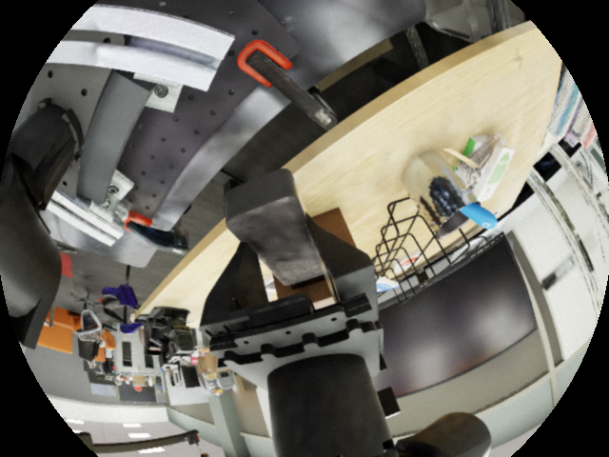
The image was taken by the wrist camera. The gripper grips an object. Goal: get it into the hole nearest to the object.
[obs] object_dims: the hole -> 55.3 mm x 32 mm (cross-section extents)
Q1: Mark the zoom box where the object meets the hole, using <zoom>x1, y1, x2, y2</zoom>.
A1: <zoom>210, 160, 380, 330</zoom>
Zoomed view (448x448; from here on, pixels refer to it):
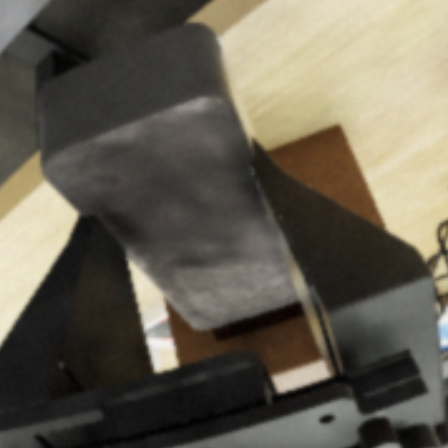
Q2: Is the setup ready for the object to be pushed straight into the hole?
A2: Not yet. Tilt the object's tail end 4° toward the bottom of the picture, pivoting on its leading end. Move the object 6.9 mm to the right and 1.7 mm toward the bottom of the picture. Then push it straight in.
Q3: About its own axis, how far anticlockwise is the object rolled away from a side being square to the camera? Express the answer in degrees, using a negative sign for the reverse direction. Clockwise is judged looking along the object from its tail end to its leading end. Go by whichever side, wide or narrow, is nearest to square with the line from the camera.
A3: -16
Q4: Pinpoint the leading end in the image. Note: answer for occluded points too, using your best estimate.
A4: x=248, y=285
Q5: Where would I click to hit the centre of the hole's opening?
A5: x=267, y=291
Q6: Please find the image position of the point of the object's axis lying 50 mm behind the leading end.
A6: x=213, y=231
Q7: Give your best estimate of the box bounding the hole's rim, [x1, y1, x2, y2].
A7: [200, 239, 332, 339]
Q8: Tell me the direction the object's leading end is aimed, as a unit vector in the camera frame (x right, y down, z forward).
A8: [0.24, 0.54, 0.81]
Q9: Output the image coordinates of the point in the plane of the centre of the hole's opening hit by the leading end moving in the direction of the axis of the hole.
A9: x=251, y=288
